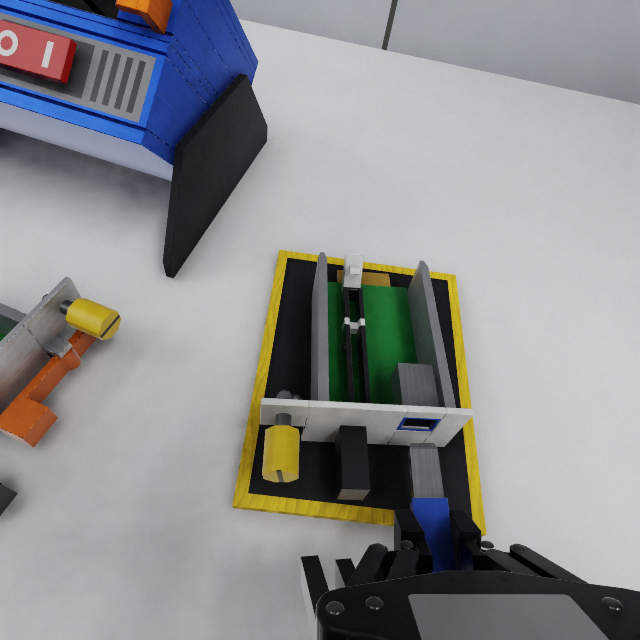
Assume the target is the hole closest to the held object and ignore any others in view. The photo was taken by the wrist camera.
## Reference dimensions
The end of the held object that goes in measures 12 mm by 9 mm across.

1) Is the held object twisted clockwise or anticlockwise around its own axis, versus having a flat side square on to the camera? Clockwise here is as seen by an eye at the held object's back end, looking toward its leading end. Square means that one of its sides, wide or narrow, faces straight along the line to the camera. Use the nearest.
clockwise

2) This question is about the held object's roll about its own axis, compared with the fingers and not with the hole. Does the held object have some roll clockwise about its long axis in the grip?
no

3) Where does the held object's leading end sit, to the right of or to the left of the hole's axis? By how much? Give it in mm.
0 mm

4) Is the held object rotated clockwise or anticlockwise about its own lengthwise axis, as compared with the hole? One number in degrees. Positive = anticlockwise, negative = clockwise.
13

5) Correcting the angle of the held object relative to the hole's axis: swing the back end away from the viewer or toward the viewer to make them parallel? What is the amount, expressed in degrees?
3° toward

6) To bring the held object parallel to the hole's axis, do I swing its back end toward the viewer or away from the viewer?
toward
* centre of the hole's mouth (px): (418, 424)
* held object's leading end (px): (421, 445)
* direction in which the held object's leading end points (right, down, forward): [0.01, -0.83, 0.55]
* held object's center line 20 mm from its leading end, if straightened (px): (428, 492)
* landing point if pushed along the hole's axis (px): (418, 425)
